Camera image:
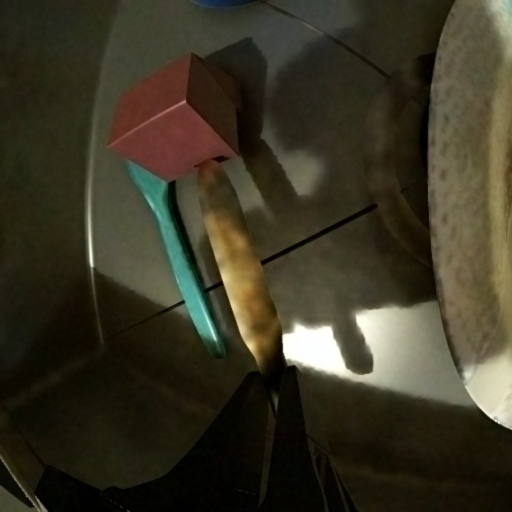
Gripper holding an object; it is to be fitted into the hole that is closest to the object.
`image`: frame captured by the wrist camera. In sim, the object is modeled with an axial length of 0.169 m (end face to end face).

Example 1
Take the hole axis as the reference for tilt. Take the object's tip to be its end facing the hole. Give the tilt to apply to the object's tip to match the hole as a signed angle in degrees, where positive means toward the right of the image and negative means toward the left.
+13.9°

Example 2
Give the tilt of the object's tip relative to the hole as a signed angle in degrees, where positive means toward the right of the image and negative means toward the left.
-13.9°

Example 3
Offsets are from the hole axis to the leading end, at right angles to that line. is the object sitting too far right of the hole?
no

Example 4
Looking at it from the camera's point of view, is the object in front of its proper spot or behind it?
front

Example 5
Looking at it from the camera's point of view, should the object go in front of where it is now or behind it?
behind

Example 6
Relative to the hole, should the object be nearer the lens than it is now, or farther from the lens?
Farther

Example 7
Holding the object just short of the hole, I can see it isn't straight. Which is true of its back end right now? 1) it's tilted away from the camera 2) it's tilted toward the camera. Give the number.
1
